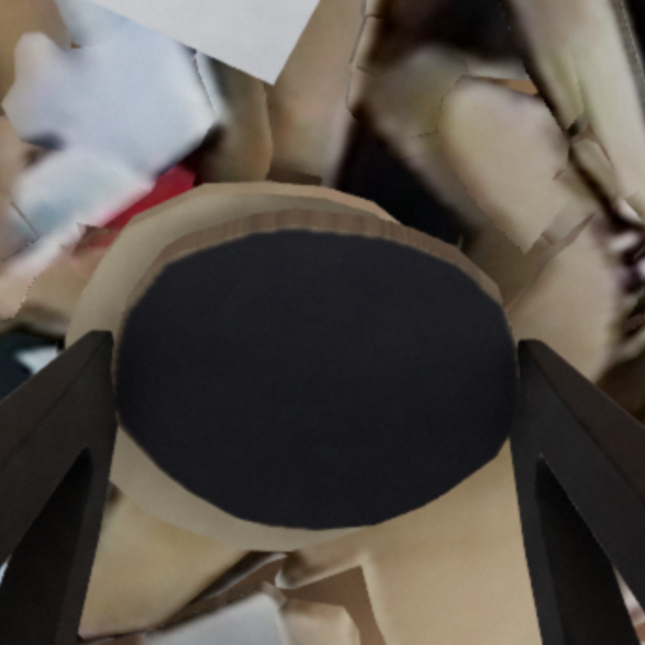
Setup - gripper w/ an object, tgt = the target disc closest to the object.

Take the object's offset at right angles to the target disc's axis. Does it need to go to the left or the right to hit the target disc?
left
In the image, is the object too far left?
No
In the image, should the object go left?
Yes
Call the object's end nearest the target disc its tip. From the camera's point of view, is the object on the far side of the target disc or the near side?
The near side
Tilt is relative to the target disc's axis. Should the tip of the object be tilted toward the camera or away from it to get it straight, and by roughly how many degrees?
Away from the camera, 7°
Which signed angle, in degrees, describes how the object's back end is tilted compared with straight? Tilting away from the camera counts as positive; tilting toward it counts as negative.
+7°
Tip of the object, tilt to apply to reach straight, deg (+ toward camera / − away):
-7°
